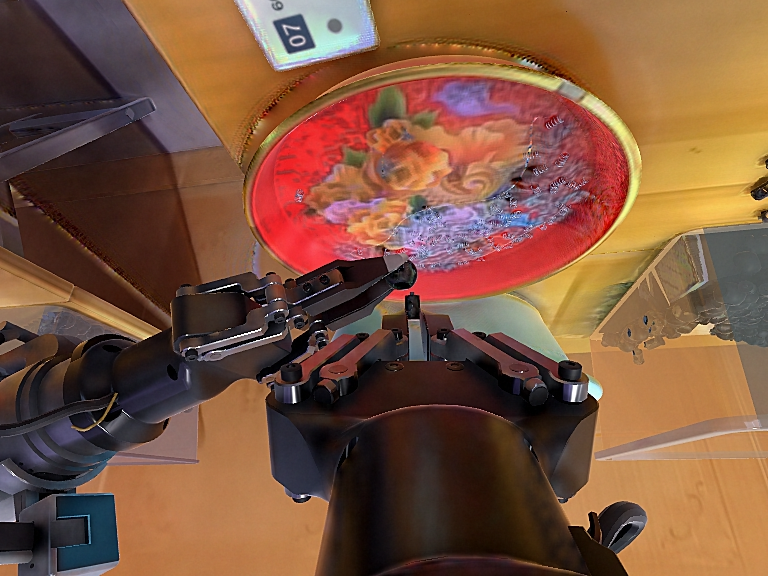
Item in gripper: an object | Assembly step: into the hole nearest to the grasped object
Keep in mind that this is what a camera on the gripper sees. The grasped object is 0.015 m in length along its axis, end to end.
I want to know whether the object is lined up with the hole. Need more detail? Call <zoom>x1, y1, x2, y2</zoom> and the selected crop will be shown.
<zoom>370, 240, 470, 340</zoom>
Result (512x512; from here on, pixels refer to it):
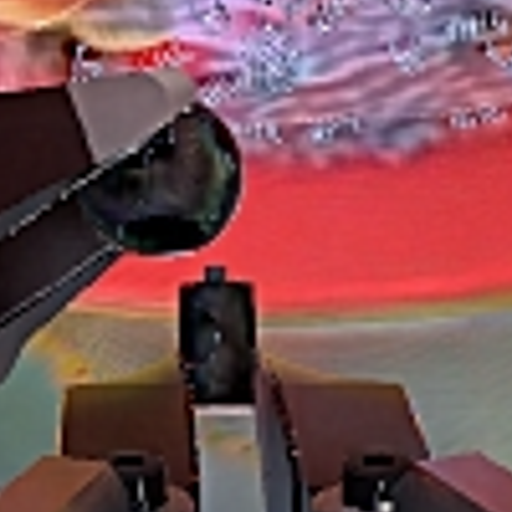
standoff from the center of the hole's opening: 3.0 mm
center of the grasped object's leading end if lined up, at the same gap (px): [162, 259]
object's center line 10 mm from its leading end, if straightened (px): [218, 353]
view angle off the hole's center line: 64°
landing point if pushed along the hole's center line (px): [214, 240]
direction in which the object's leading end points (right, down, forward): [-0.01, -0.99, 0.16]
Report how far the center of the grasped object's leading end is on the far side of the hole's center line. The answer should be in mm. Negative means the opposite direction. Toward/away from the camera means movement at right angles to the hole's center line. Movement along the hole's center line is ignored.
+2.2
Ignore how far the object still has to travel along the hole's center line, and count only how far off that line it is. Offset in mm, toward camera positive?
-2.2 mm
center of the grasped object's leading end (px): [215, 266]
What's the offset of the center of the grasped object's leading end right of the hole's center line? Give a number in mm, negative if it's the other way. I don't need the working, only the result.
+5.7
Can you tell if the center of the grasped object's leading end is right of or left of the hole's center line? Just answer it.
right
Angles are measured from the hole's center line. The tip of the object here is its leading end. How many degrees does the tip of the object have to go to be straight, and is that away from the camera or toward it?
16°, away from the camera
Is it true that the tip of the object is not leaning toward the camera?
No
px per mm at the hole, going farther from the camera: 4.0
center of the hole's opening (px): [161, 233]
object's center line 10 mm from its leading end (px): [217, 359]
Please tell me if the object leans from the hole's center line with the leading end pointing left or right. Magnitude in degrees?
1° right
